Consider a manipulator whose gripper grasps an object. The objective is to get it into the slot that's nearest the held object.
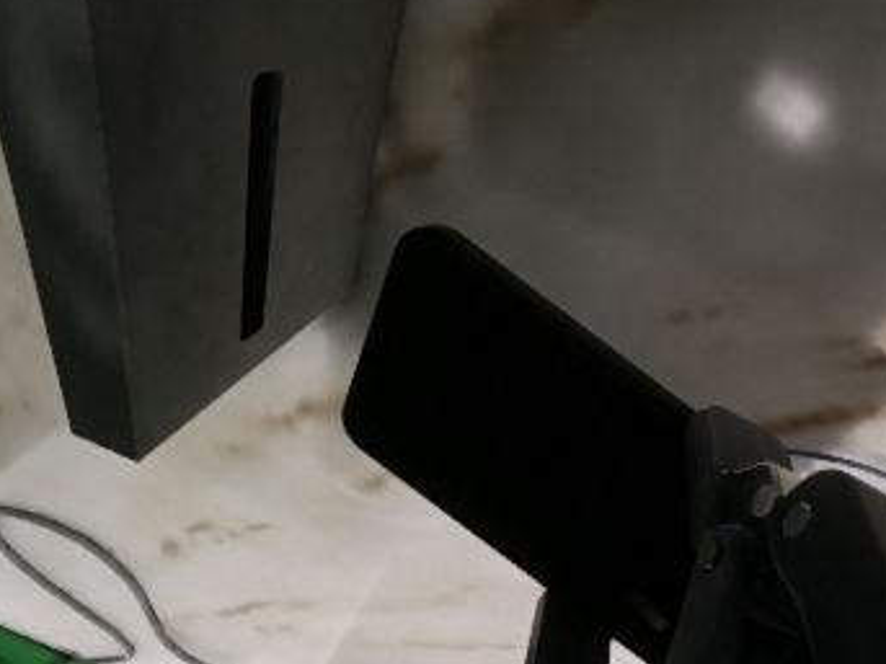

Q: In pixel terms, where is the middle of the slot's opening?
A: (258, 226)

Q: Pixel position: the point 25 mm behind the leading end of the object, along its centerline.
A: (452, 390)

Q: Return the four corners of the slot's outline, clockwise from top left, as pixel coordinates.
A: (252, 75), (283, 68), (262, 327), (239, 344)

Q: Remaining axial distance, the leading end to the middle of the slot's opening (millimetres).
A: 36 mm

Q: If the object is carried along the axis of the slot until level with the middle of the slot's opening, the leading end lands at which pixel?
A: (237, 260)

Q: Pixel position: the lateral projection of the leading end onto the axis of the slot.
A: (393, 297)

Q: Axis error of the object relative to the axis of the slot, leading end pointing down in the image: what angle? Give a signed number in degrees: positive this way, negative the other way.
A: -9

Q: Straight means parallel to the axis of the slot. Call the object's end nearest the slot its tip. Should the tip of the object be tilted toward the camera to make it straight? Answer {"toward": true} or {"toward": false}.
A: {"toward": true}

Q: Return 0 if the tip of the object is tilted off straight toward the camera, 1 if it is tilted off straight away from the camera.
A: 1

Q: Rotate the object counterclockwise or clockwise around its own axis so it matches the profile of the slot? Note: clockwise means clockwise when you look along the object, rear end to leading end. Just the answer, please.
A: counterclockwise

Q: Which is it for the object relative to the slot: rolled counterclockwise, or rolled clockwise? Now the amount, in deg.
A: 4° clockwise

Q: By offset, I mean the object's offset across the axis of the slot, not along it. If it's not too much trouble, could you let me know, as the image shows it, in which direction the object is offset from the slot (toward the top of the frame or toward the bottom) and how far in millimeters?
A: Toward the bottom of the frame, 10 mm
